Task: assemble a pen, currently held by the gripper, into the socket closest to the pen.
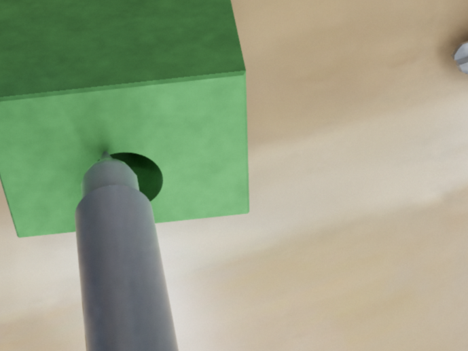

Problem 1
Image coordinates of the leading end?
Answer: (105, 153)

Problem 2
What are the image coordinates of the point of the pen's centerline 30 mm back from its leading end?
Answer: (123, 288)

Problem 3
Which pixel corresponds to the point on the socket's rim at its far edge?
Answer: (125, 209)

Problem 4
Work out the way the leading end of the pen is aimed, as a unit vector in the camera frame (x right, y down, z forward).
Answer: [-0.13, -0.66, 0.74]

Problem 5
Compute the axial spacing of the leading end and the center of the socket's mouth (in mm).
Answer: 0 mm

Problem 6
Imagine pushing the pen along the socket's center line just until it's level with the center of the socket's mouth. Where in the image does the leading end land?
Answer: (105, 152)

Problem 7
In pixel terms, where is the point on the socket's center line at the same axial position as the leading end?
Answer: (124, 182)

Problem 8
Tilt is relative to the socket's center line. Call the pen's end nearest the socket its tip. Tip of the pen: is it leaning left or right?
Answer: Left.

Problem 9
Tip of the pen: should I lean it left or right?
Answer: Right.

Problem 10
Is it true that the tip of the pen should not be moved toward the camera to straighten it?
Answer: No

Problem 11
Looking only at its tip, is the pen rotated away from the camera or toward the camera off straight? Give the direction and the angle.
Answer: Away from the camera, 4°

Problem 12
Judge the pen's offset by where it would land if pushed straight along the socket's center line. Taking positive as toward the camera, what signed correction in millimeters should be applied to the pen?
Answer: -6 mm

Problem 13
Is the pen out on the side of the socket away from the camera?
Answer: No

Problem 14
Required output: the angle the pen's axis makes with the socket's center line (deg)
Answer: 6 deg
